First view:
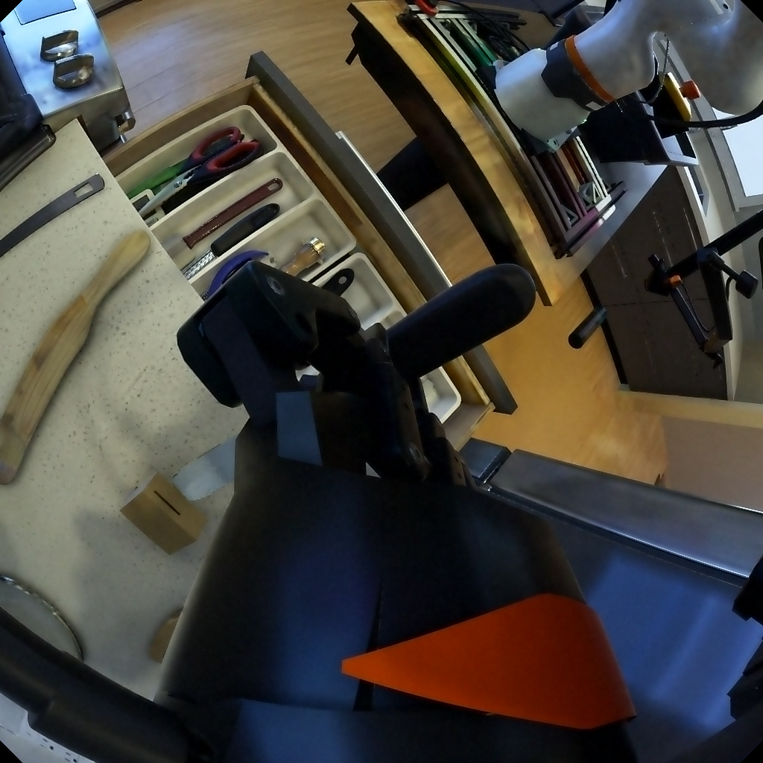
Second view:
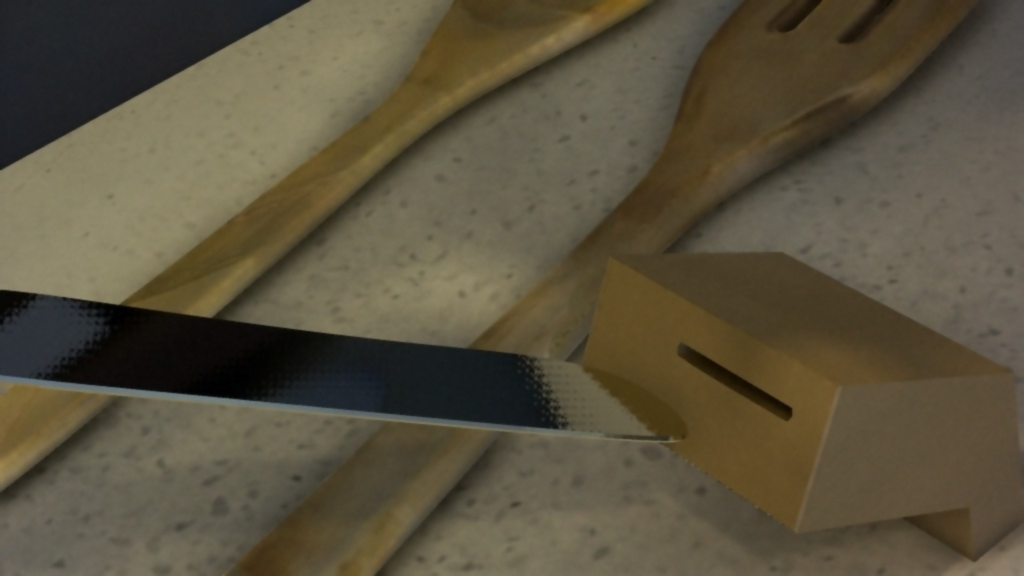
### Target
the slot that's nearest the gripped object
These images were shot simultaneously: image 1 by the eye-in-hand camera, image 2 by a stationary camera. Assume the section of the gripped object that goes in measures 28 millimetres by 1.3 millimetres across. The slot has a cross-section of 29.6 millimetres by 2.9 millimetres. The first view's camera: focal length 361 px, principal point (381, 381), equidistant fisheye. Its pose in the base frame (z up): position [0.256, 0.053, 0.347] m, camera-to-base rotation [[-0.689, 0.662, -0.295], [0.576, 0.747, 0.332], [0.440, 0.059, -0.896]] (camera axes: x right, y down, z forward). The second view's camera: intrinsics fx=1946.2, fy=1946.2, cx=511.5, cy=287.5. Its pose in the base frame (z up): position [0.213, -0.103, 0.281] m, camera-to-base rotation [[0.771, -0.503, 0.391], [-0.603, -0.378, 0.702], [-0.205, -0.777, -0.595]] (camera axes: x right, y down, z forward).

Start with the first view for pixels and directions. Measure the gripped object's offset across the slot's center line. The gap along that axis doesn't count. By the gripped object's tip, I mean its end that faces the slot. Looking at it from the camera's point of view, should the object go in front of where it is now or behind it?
front
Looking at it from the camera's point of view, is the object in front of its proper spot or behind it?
behind
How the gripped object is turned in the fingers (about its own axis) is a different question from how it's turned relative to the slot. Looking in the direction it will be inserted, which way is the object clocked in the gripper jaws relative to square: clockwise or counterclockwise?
Clockwise
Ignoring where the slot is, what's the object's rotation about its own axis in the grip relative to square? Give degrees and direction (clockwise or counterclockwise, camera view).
5° clockwise
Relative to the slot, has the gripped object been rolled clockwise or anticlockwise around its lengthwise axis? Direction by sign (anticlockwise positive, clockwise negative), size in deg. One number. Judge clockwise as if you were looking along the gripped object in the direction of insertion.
-4
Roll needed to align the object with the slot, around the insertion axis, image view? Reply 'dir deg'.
ccw 4
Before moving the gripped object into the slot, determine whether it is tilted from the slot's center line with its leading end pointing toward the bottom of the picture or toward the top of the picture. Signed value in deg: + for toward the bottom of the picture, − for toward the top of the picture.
-2
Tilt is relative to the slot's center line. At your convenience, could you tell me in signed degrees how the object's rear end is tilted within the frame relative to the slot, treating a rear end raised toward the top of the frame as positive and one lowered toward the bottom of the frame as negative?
-2°
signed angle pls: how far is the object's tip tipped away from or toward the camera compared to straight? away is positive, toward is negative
+7°
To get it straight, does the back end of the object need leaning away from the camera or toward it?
Away from the camera
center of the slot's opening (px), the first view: (167, 503)
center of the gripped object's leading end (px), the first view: (177, 492)
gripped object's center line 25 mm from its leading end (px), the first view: (192, 482)
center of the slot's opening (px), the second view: (732, 381)
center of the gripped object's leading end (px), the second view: (665, 405)
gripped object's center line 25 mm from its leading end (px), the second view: (562, 397)
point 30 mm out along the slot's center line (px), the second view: (608, 390)
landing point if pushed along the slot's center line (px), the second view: (734, 399)
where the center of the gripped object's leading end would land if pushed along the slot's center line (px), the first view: (167, 499)
